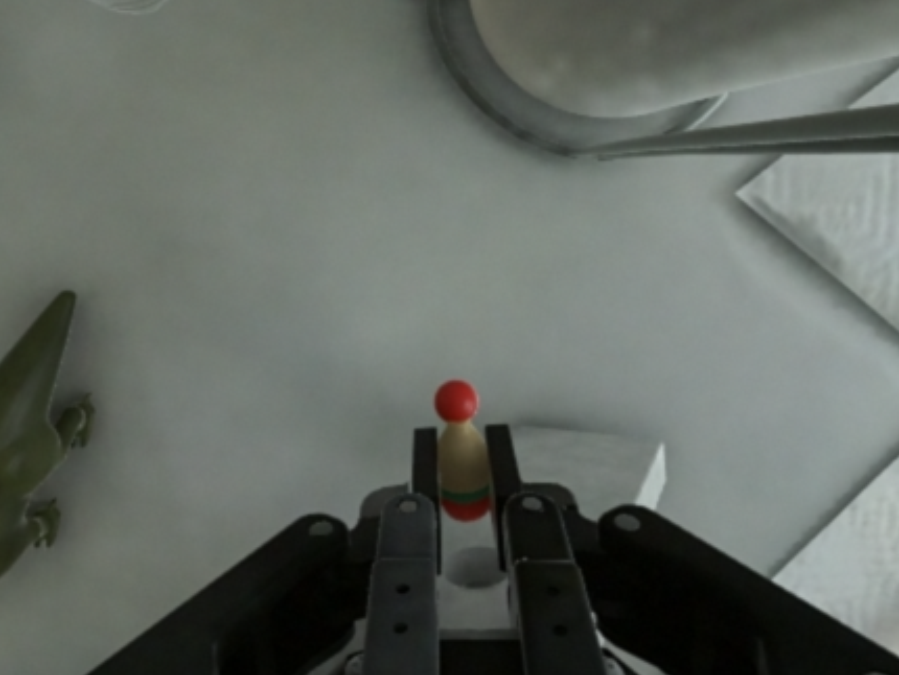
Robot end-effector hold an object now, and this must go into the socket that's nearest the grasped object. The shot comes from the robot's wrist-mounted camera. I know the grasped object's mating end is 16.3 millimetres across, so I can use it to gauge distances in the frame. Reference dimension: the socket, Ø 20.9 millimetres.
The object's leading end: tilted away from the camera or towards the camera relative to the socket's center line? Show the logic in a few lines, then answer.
If it were straight, the object would be seen about 61° from end-on
It's seen about 53° from end-on
Its rear end leans 61 - 53 = 8° towards the camera, so its leading end points away from the camera
=> Away
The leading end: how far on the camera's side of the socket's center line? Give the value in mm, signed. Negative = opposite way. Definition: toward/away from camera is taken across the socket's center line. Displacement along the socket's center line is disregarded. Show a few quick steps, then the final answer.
Leading end at (467, 509), socket at (477, 566)
Gap along the axis ≈ 23.0 mm
Pushed straight in, it lands at (475, 583)
Its miss has a component of 17.1 px towards the camera
Scale that way ≈ 2.1 px/mm
Offset = 17.1 / 2.1 = 8.1 mm
=> 8.1
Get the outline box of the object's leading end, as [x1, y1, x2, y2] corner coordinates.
[443, 495, 490, 524]
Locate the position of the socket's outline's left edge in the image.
(442, 569)
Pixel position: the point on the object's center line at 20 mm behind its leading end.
(461, 447)
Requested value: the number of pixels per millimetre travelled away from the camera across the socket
2.0
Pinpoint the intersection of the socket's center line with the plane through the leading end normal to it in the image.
(468, 494)
